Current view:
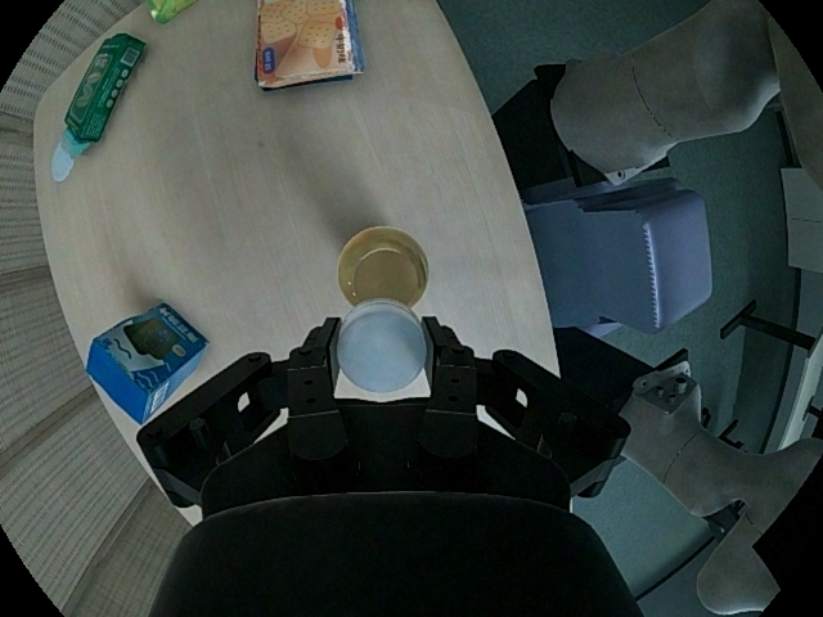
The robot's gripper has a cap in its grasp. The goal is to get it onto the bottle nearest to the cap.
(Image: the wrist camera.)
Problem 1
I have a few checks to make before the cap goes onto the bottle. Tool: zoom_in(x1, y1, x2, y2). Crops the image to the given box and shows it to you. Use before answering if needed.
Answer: zoom_in(260, 190, 490, 420)
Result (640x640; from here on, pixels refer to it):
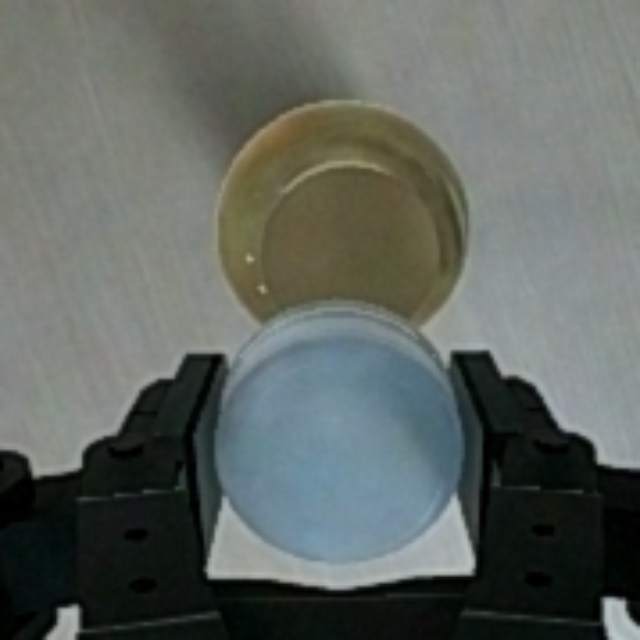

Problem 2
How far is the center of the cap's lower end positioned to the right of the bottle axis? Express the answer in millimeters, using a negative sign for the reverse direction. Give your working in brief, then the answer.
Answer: Leading end at (338, 411), bottle at (349, 255)
Gap along the axis ≈ 23.6 mm
Pushed straight on, it lands at (335, 374)
Its miss has a component of 17.1 px to the left
Scale that way ≈ 5.03 px/mm
Offset = 17.1 / 5.03 = 3.4 mm
Answer: -3.4

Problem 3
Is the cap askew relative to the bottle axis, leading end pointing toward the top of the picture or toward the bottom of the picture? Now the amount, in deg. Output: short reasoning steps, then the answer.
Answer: Leading end at (338, 411)
20 mm back along its center line: (339, 461)
If it were straight, that would be at (341, 451)
The difference has a component of 9.7 px toward the bottom of the picture
At about 6.0 px/mm, that's 9.7 / 6.0 = 1.6 mm
Its rear end leans asin(1.6 / 20) = 5° that way, so its leading end points toward the top of the picture
Answer: Up, 5 degrees

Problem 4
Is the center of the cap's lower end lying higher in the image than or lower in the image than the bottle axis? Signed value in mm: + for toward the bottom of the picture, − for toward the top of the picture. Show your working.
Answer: Leading end at (338, 411), bottle at (349, 255)
Gap along the axis ≈ 23.6 mm
Pushed straight on, it lands at (335, 374)
Its miss has a component of 119.1 px toward the bottom of the picture
Scale that way ≈ 4.93 px/mm
Offset = 119.1 / 4.93 = 24.2 mm
Answer: +24.2

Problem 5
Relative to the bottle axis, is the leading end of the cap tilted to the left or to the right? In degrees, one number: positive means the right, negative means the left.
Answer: +1

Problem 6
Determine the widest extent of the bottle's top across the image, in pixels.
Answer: 179 px

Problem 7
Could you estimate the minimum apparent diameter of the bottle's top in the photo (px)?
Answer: 176 px

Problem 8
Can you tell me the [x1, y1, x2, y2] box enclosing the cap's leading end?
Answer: [222, 298, 454, 513]

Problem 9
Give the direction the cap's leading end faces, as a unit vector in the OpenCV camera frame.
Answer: [-0.10, -0.30, 0.95]

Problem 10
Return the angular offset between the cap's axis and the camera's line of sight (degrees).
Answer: 23 degrees
